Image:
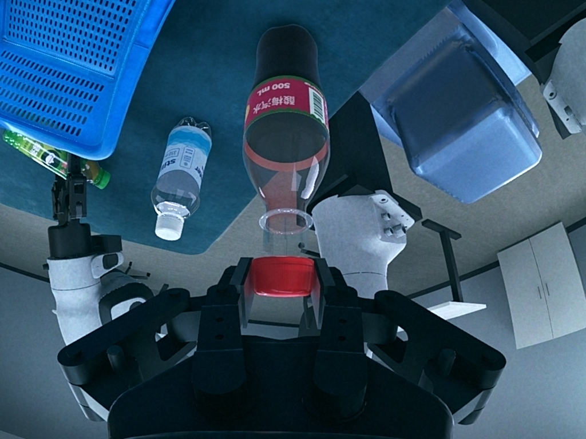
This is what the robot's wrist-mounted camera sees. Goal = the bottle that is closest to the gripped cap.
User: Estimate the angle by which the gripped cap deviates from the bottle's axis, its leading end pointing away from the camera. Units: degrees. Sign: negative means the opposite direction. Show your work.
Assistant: If it were straight, the gripped cap would be seen about 69° from end-on
It's seen about 82° from end-on
Its rear end leans 82 - 69 = 13° away from the camera, so its leading end points toward the camera
Answer: -13
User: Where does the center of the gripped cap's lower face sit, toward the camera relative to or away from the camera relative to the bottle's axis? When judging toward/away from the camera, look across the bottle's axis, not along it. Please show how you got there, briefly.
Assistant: Leading end at [282, 260], bottle at [286, 249]
Gap along the axis ≈ 11.6 mm
Pushed straight on, it lands at [282, 240]
Its miss has a component of 8.9 px toward the camera
Scale that way ≈ 0.76 px/mm
Offset = 8.9 / 0.76 = 11.7 mm
Answer: Toward
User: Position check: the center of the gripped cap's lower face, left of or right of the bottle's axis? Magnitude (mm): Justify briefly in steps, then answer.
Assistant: Leading end at [282, 260], bottle at [286, 249]
Gap along the axis ≈ 11.6 mm
Pushed straight on, it lands at [282, 240]
Its miss has a component of 3.2 px left
Scale that way ≈ 1.83 px/mm
Offset = 3.2 / 1.83 = 1.7 mm
Answer: Left, 1.7 mm
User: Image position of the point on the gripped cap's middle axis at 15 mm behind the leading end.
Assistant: [282, 290]
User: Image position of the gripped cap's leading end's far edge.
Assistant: [283, 264]
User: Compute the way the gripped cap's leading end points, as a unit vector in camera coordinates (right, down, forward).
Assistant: [0.00, -0.96, 0.28]
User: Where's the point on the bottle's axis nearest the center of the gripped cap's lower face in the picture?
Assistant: [286, 268]
